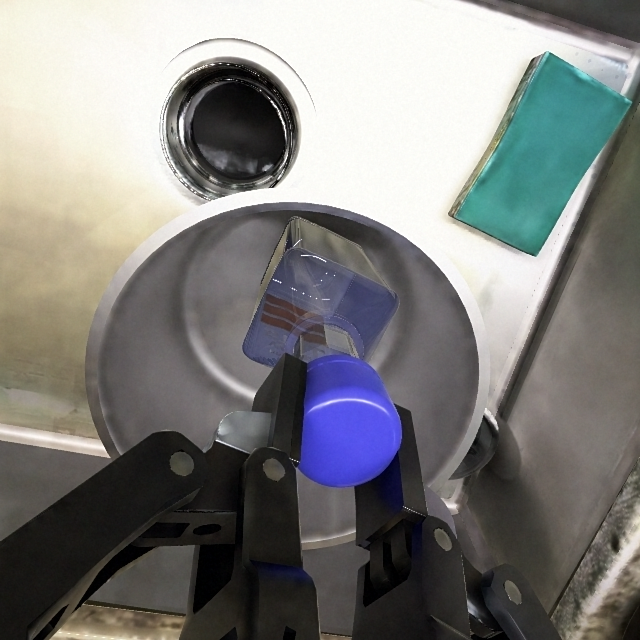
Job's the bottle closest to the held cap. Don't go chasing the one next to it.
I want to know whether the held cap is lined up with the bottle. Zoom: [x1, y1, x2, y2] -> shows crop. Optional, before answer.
[240, 310, 450, 520]
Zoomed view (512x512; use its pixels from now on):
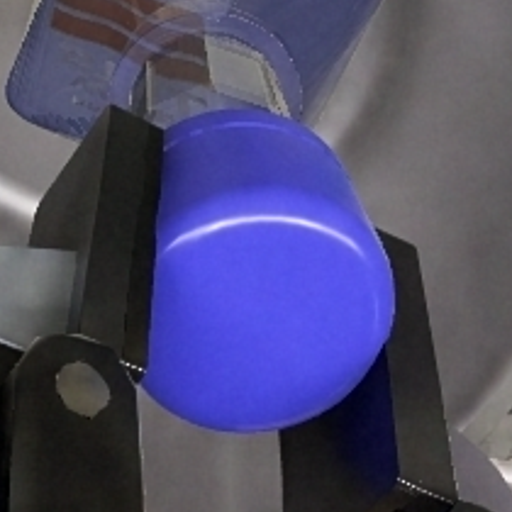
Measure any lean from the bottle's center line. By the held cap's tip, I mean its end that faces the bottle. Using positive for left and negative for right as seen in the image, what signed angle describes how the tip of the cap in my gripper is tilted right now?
4°
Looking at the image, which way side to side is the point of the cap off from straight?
Left
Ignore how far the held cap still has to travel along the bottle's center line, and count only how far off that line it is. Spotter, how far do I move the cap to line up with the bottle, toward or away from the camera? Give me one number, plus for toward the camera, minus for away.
-3.0 mm
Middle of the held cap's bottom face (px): (231, 223)
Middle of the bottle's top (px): (214, 163)
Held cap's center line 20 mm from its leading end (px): (257, 314)
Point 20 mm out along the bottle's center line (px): (224, 233)
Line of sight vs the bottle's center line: 27°
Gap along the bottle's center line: 22.9 mm
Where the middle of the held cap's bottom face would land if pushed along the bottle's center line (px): (218, 144)
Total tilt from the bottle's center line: 4°
